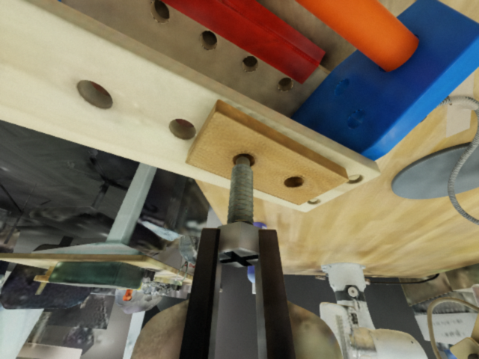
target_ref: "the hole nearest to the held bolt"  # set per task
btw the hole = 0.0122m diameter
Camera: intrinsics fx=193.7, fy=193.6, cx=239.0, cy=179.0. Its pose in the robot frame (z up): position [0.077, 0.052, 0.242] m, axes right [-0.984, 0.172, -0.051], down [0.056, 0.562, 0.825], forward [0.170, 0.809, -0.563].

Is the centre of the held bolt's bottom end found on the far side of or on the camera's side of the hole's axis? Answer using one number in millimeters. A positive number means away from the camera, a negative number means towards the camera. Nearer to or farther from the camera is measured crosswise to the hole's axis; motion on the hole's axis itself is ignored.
-1.8

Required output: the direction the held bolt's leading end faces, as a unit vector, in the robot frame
[0.03, 0.11, -0.99]

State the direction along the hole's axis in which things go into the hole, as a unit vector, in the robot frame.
[0.00, 0.00, -1.00]

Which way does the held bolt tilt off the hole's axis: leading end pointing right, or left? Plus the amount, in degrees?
0 degrees

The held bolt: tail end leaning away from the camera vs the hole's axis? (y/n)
no

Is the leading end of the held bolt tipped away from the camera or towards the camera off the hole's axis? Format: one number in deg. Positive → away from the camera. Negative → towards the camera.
7

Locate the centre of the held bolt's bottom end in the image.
(242, 161)

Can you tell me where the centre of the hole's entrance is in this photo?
(243, 161)

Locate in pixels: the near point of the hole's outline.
(244, 153)

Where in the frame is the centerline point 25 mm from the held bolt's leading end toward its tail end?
(241, 199)

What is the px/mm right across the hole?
1.8

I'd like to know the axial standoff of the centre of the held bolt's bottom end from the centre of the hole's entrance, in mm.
1.5

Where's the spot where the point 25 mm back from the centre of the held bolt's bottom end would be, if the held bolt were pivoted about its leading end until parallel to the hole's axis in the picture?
(240, 203)

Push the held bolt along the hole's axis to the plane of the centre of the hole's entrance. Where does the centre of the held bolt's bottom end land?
(242, 159)
